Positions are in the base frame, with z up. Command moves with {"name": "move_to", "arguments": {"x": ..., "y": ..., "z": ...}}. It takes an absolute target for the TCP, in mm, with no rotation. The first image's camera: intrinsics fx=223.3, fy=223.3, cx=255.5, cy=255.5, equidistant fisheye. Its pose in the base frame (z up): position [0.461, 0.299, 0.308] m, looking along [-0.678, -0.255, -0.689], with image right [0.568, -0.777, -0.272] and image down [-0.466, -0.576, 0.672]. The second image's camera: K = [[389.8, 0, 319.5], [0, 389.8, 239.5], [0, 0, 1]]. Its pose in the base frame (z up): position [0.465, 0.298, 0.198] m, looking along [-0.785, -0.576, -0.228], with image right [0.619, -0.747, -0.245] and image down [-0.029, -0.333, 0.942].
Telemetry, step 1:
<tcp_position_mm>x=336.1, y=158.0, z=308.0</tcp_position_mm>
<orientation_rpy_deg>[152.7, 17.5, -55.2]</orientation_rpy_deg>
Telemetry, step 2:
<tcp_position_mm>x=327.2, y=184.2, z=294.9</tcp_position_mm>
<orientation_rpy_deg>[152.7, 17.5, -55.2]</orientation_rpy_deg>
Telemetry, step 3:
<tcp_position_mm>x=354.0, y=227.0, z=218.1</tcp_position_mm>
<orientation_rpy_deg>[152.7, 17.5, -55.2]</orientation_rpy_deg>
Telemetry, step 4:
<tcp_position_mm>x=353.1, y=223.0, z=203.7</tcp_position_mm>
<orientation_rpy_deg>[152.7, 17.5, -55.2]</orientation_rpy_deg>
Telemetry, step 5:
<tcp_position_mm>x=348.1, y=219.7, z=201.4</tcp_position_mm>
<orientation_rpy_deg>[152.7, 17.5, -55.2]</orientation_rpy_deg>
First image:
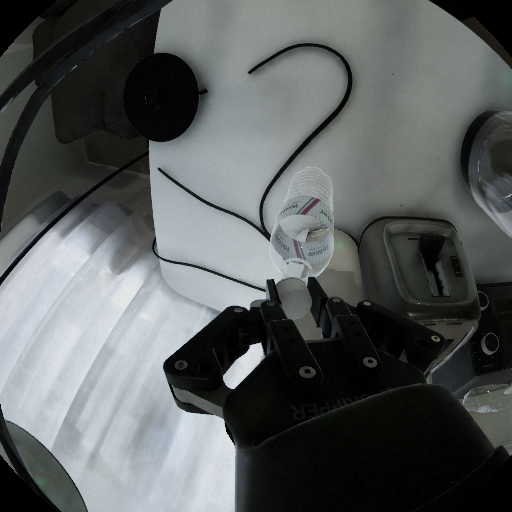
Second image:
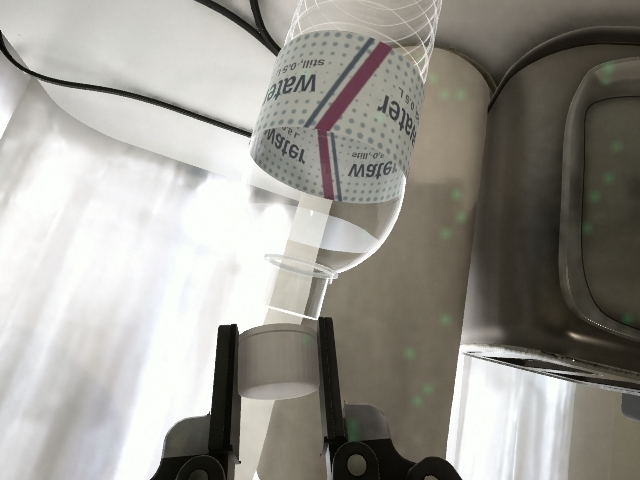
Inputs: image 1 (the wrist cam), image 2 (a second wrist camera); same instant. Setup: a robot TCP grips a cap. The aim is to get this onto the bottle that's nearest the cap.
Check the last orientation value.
[152.7, 17.5, -55.2]
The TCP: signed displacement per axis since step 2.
x=20.9, y=35.5, z=-93.5
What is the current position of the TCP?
x=348.1, y=219.7, z=201.4
